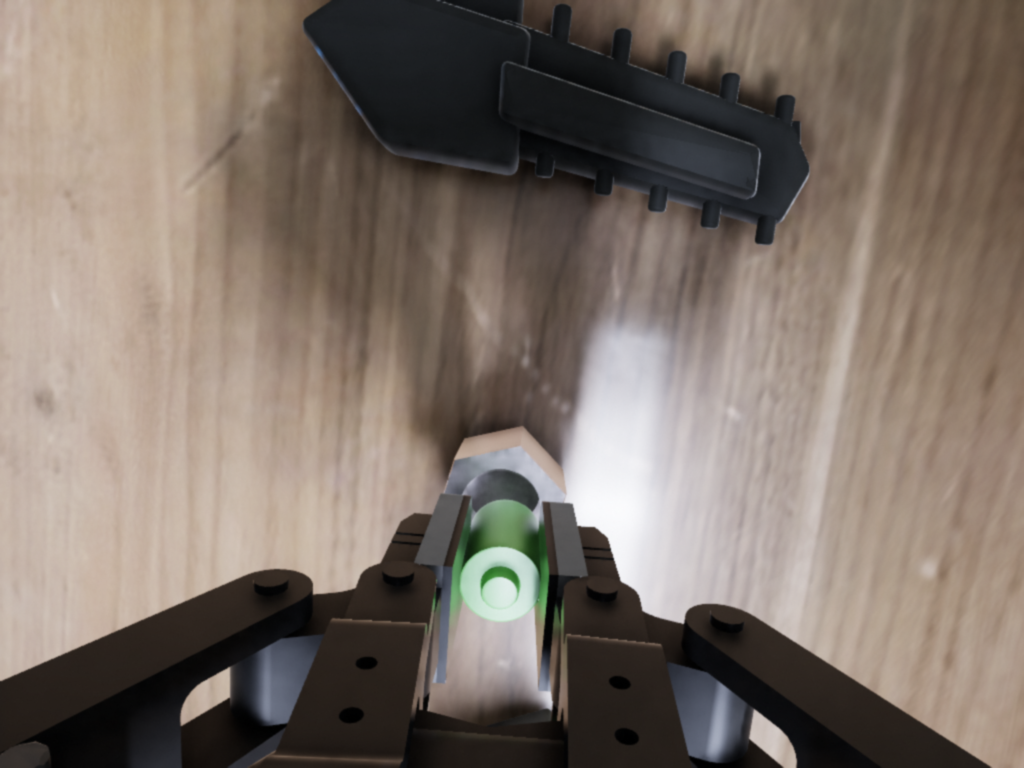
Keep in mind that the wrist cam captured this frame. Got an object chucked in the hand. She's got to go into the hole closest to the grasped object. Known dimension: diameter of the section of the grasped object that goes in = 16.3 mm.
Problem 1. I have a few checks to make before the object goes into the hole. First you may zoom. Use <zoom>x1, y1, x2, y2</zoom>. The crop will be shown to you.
<zoom>400, 440, 610, 650</zoom>
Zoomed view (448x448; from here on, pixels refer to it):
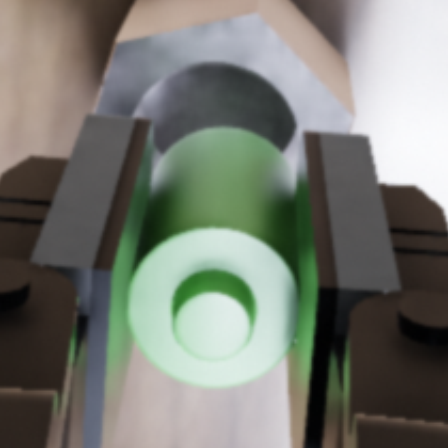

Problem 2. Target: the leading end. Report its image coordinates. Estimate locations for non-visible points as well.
(224, 196)

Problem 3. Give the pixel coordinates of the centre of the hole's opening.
(213, 146)

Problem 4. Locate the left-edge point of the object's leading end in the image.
(150, 185)

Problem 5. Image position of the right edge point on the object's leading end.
(298, 207)

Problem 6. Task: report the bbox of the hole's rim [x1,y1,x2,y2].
[127, 61, 300, 229]

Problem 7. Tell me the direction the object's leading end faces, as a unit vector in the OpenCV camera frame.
[0.03, -0.22, 0.98]

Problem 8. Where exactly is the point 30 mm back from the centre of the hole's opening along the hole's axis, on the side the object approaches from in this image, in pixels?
(196, 243)

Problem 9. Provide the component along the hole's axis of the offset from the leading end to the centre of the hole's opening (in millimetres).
3.9 mm

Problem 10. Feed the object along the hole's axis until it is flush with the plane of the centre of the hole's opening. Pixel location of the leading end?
(225, 185)

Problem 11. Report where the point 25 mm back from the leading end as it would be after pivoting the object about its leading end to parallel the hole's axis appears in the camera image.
(212, 285)

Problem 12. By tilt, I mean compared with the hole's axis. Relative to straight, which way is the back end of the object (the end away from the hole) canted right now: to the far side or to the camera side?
Far side

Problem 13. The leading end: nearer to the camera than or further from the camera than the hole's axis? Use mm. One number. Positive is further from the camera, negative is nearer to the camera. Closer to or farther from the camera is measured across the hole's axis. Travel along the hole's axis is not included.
4.1

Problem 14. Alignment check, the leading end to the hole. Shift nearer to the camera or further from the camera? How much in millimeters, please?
nearer, 4.1 mm

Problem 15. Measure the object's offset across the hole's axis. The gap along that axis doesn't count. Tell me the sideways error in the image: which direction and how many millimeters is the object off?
Right, 2.0 mm

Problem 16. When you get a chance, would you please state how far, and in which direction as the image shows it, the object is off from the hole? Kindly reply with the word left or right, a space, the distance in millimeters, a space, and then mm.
right 2.0 mm

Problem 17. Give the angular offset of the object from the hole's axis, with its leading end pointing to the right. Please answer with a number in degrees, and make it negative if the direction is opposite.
-1

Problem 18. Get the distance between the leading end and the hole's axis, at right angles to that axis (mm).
4.6 mm
